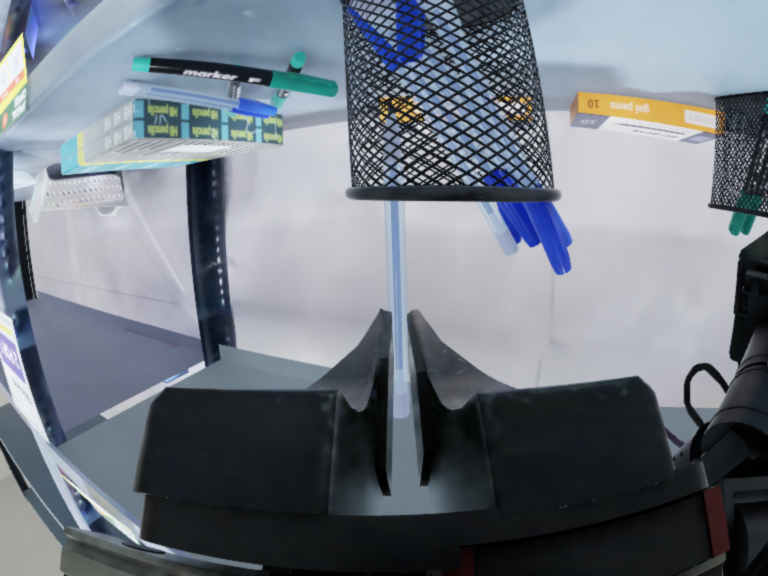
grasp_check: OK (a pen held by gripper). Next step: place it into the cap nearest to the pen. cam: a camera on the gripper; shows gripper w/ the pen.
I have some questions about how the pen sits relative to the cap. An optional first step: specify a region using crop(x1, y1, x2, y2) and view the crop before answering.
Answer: crop(340, 40, 440, 140)
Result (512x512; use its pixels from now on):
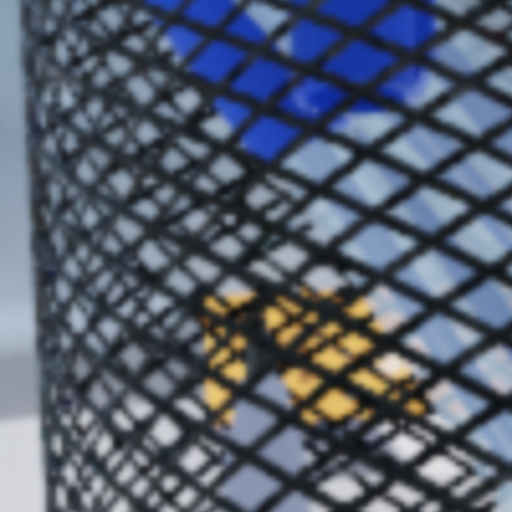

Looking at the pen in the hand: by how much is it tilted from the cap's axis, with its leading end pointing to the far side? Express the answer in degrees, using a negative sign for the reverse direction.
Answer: +3.2
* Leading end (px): [258, 303]
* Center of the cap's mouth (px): [355, 99]
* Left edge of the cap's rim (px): [303, 100]
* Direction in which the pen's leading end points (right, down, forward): [-0.04, -0.98, -0.21]
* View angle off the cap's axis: 71.7°
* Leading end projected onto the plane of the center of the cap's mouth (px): [252, 98]
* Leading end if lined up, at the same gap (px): [362, 303]
